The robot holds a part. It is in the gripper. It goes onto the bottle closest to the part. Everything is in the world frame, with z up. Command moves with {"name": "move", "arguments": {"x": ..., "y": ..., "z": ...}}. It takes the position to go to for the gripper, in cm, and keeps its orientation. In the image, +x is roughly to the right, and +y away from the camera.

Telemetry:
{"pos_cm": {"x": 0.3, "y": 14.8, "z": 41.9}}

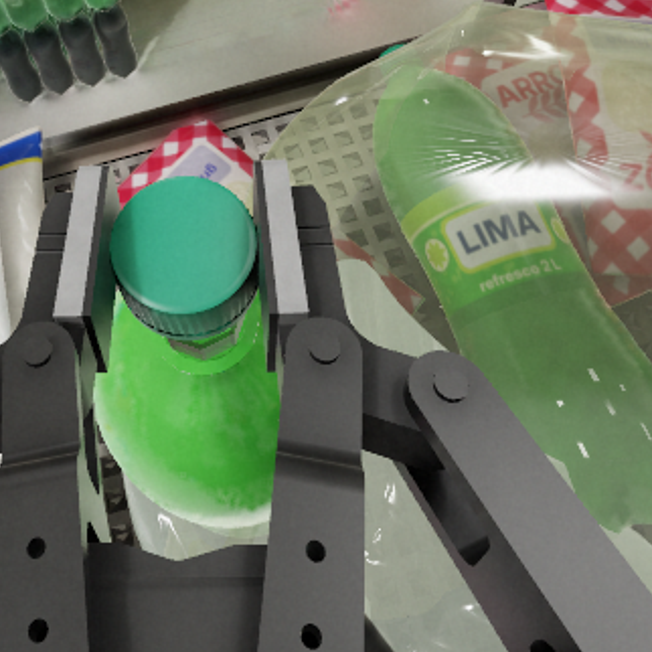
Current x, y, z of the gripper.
{"x": 0.3, "y": 14.8, "z": 41.9}
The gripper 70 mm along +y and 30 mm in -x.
{"name": "move", "arguments": {"x": -2.7, "y": 21.8, "z": 41.9}}
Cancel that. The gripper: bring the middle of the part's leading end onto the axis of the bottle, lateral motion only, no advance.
{"name": "move", "arguments": {"x": 0.2, "y": 15.5, "z": 41.9}}
